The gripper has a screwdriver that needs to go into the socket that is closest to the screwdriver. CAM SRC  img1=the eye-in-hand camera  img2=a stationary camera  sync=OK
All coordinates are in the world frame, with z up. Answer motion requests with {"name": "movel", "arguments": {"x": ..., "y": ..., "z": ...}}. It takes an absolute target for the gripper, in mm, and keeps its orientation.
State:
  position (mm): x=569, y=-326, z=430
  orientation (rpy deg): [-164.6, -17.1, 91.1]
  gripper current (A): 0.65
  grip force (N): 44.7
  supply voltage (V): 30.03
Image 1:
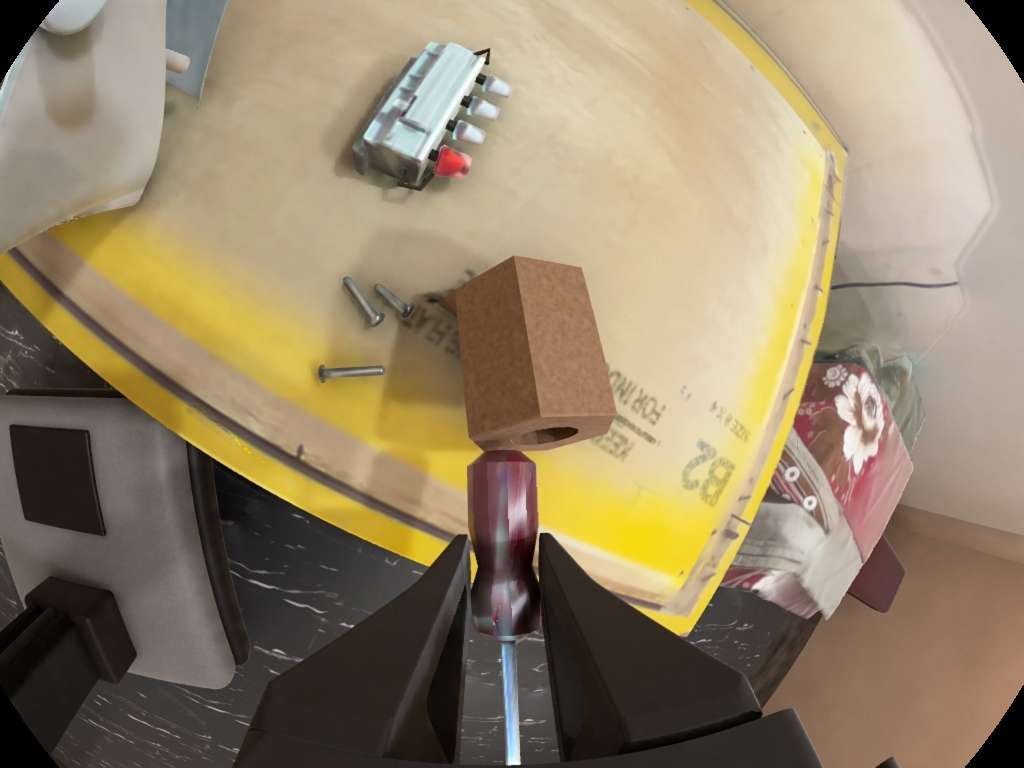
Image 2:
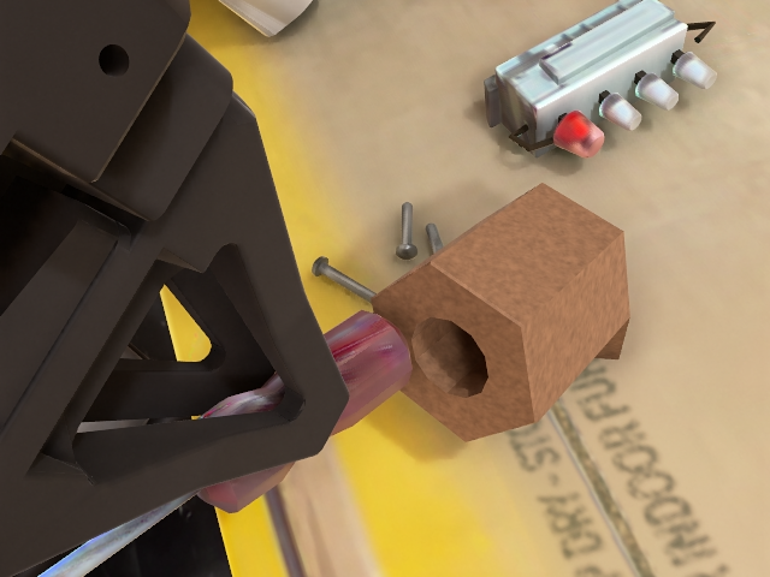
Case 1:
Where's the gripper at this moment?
x=569, y=-326, z=430
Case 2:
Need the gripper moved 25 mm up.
{"name": "movel", "arguments": {"x": 569, "y": -326, "z": 455}}
